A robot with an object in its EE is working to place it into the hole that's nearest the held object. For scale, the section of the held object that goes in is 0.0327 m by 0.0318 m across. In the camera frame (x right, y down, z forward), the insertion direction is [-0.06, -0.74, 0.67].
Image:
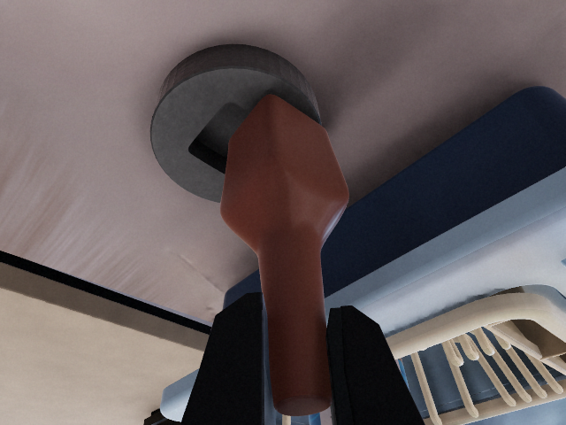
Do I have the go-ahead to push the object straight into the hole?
No. Roll the object 4° clockwise, as seen from its tail end. Move the object 16.5 mm left and 6.7 mm away from the camera. Then push it straight in.
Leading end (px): [277, 137]
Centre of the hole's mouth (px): [238, 146]
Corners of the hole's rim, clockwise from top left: [229, 98], [293, 142], [246, 186], [183, 150]
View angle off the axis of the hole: 38°
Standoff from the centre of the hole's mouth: 3.0 mm
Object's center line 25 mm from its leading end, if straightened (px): [280, 178]
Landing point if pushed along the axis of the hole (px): [277, 133]
